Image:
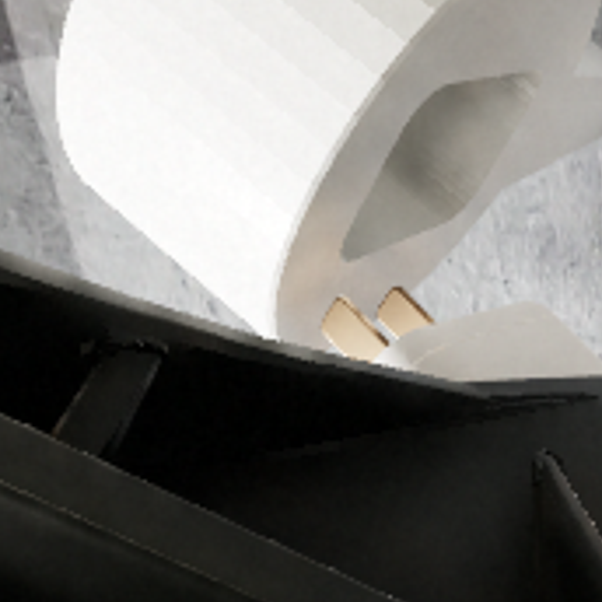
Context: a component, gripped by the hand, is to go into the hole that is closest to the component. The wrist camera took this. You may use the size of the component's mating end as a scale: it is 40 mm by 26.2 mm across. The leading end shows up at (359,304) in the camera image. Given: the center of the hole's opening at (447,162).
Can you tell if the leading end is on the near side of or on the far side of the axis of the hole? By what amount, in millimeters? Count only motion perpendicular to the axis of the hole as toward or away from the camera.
Near side, 7.4 mm
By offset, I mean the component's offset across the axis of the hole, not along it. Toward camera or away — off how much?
7.4 mm toward the camera.
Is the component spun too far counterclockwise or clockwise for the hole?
Clockwise
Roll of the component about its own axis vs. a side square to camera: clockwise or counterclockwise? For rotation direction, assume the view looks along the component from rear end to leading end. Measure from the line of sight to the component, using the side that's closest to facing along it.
Counterclockwise
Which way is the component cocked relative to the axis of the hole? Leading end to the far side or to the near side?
Far side
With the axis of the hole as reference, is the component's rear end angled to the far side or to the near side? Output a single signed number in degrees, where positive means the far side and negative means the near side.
-7
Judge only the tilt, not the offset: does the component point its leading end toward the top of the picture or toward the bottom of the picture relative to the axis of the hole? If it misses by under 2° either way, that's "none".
Up
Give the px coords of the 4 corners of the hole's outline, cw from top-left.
(424,87), (553,67), (462,215), (326,271)
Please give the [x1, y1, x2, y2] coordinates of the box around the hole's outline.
[326, 67, 553, 271]
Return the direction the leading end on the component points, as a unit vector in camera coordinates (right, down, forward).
[-0.66, -0.71, 0.25]
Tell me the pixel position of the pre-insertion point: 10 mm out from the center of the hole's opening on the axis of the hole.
(499,204)
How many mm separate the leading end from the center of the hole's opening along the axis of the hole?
4.9 mm
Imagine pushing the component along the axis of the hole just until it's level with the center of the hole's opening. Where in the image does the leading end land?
(333,282)
